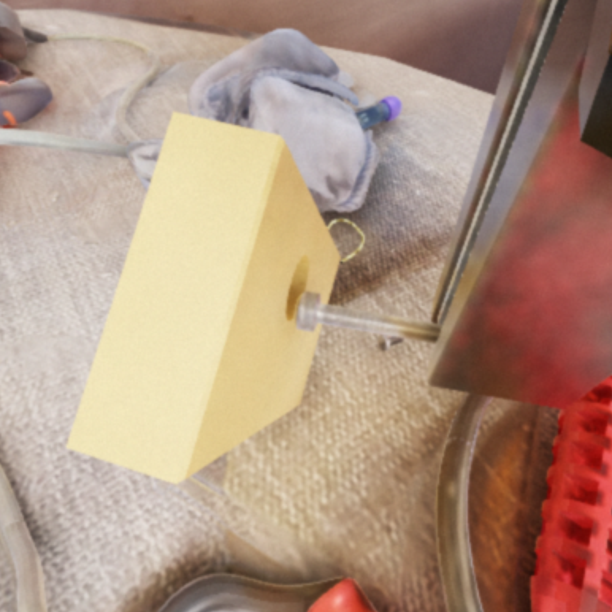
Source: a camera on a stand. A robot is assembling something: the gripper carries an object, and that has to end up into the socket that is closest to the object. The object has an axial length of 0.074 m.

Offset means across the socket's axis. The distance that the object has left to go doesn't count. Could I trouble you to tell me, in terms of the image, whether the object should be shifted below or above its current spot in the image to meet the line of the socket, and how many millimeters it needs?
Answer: Above, 4 mm

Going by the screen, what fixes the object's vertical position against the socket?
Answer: Bring it higher

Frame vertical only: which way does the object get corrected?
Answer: Toward the top

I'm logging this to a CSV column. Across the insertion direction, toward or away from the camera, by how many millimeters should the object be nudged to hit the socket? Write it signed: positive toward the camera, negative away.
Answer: -3

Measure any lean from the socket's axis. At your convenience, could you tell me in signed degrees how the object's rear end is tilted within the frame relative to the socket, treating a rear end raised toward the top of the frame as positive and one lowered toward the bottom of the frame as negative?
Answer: +5°

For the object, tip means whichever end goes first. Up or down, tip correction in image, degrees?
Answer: Up 5°
